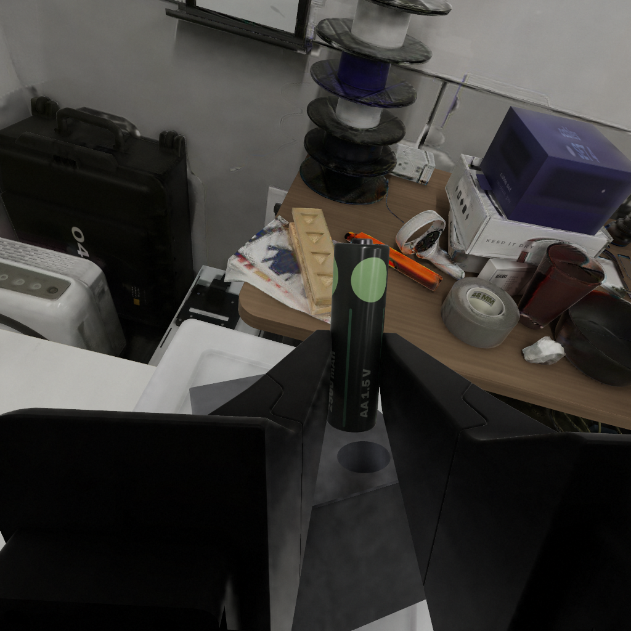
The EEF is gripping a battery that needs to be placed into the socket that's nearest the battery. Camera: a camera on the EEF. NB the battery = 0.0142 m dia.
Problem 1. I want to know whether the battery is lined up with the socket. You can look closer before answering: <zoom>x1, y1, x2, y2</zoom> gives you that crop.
<zoom>200, 250, 540, 590</zoom>
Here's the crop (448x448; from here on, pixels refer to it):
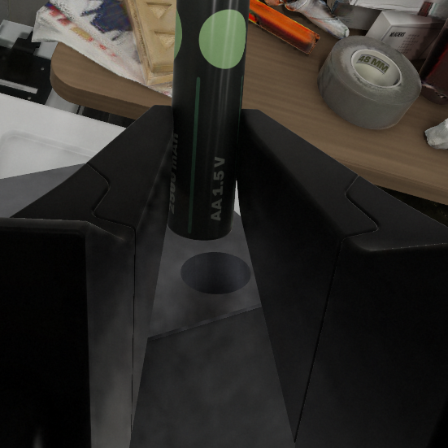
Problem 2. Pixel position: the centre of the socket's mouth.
(215, 271)
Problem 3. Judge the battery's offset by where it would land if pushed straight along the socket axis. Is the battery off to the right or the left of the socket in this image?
The left
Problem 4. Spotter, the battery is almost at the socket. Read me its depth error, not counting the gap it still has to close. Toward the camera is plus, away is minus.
-1.8 mm
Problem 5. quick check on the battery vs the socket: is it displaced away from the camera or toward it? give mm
away from the camera, 1.8 mm
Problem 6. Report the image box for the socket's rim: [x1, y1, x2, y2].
[180, 252, 250, 294]
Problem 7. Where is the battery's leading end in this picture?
(198, 226)
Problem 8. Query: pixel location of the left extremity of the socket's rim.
(180, 271)
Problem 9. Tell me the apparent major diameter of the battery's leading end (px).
67 px
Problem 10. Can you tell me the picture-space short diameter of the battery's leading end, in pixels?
30 px
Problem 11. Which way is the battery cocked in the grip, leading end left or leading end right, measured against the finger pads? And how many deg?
0°
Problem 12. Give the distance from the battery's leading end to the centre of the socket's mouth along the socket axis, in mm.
9.8 mm
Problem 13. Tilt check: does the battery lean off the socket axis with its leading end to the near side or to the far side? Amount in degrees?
near side, 4°
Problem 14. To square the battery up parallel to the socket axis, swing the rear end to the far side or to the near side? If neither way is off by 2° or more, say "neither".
near side
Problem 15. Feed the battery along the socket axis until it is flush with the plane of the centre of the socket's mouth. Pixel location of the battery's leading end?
(200, 266)
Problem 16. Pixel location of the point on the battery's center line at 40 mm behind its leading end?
(210, 39)
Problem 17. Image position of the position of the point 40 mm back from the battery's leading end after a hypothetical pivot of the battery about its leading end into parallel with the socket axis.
(192, 41)
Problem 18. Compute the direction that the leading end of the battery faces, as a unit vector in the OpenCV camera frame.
[-0.04, 0.98, 0.20]
